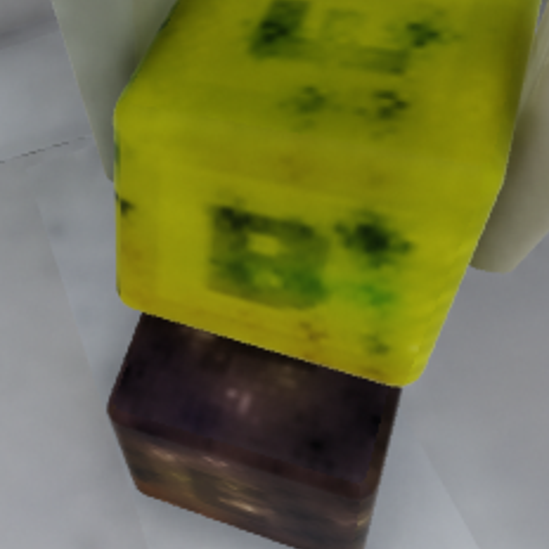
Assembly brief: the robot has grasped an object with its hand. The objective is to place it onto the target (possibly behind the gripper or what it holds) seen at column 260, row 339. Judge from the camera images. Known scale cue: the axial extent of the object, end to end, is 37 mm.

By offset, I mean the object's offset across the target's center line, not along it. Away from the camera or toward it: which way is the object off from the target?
away

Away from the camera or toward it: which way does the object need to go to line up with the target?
toward

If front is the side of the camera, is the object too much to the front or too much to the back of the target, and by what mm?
Too much to the back, 7 mm.

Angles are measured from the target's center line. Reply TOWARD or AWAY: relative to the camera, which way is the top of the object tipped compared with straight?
AWAY

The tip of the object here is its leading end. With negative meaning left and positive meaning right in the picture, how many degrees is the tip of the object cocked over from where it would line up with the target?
-7°

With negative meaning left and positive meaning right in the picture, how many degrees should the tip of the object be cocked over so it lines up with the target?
7°

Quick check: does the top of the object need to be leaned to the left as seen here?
Yes.

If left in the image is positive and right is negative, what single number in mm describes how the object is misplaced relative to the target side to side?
-4 mm

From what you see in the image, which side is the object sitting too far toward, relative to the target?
The right
